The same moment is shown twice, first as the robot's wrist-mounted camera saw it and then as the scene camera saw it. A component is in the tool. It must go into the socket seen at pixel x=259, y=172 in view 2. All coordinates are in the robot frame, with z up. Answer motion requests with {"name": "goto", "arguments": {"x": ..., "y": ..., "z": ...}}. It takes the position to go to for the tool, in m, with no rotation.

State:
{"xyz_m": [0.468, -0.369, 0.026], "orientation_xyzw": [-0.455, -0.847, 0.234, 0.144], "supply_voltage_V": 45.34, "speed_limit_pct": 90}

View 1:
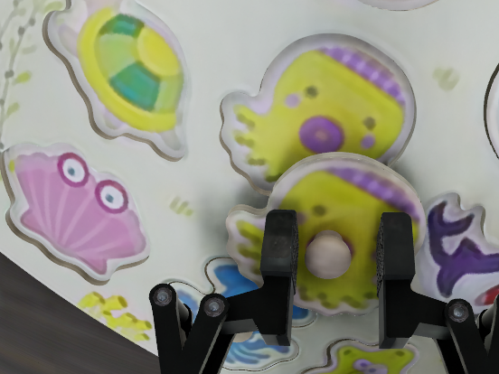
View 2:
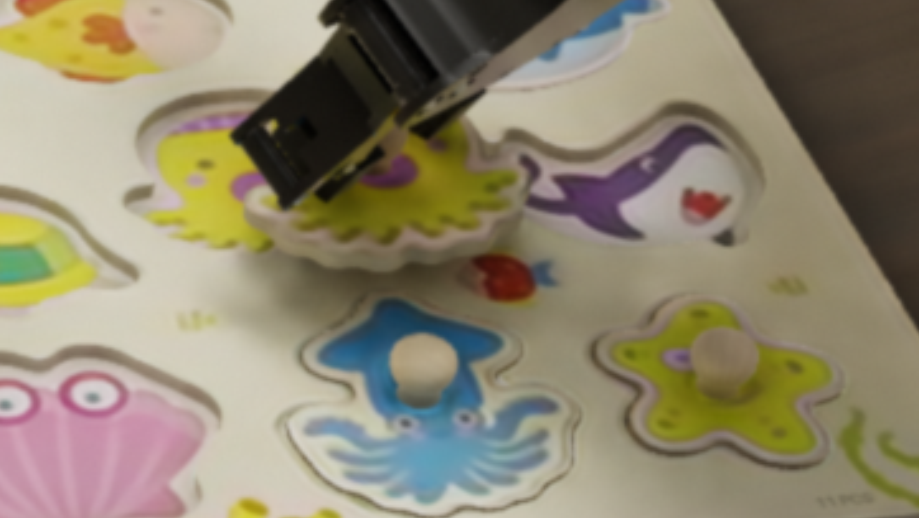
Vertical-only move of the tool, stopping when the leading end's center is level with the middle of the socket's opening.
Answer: {"name": "goto", "arguments": {"x": 0.468, "y": -0.369, "z": 0.013}}
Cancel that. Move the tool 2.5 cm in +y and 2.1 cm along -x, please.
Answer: {"name": "goto", "arguments": {"x": 0.447, "y": -0.344, "z": 0.026}}
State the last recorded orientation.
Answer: [-0.455, -0.847, 0.234, 0.144]
